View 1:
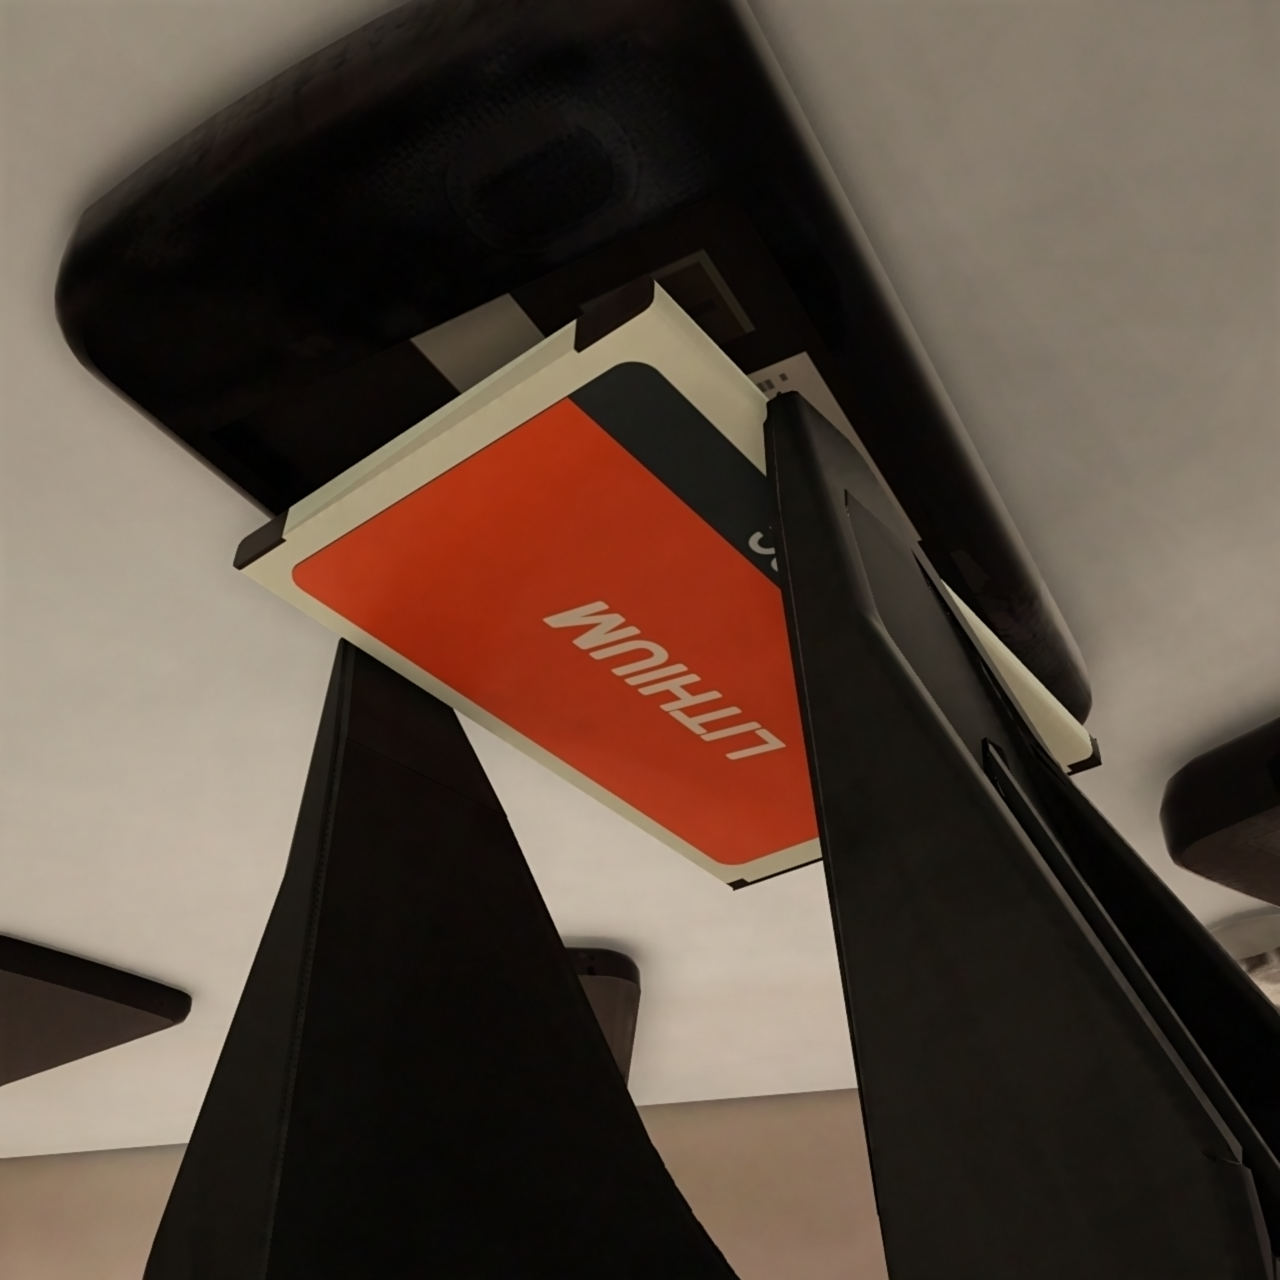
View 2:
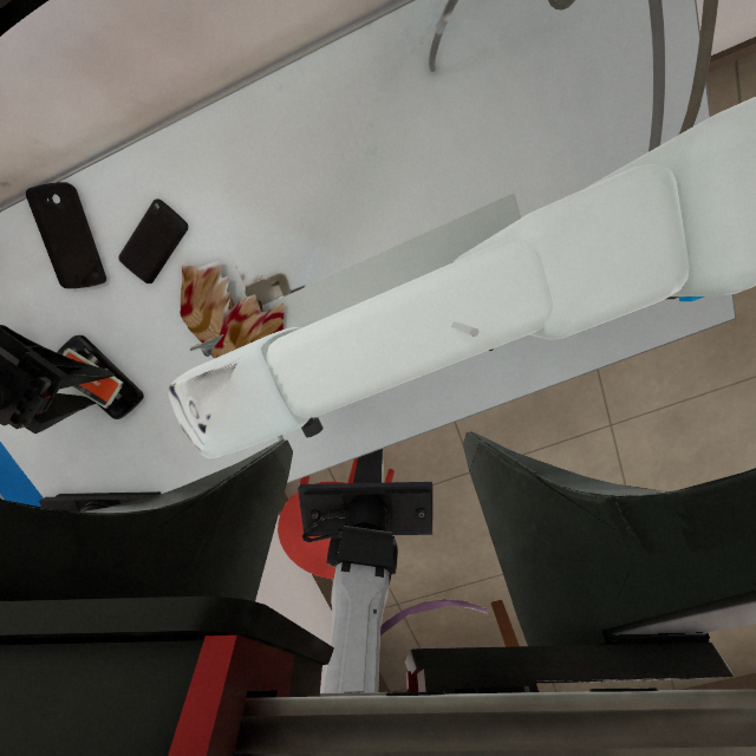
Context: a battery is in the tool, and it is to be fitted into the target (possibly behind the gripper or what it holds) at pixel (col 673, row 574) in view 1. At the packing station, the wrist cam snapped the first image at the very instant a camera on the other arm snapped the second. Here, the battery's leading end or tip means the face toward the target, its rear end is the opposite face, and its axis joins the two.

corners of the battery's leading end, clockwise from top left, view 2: [68, 346], [124, 382], [108, 408], [52, 374]
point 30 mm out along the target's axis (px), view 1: [687, 813]
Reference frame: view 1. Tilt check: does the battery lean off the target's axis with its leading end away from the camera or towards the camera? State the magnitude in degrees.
away, 4°
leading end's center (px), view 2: [88, 378]
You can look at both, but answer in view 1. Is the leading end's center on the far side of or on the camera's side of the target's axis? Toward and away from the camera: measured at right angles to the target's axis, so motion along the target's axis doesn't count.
far side
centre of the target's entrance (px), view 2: [96, 379]
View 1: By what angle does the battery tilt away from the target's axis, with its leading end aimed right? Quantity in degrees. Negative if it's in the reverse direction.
3
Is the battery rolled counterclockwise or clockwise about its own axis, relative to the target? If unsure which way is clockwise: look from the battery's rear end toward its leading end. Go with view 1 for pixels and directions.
counterclockwise
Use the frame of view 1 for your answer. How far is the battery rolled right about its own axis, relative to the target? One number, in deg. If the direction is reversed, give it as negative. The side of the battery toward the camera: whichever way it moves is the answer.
-10
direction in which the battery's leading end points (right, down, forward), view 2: [-0.04, -0.31, 0.95]
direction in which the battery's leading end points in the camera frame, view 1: [0.03, -0.79, 0.62]
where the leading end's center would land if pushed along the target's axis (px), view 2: [93, 377]
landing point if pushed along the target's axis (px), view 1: [699, 598]
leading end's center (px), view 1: [702, 647]
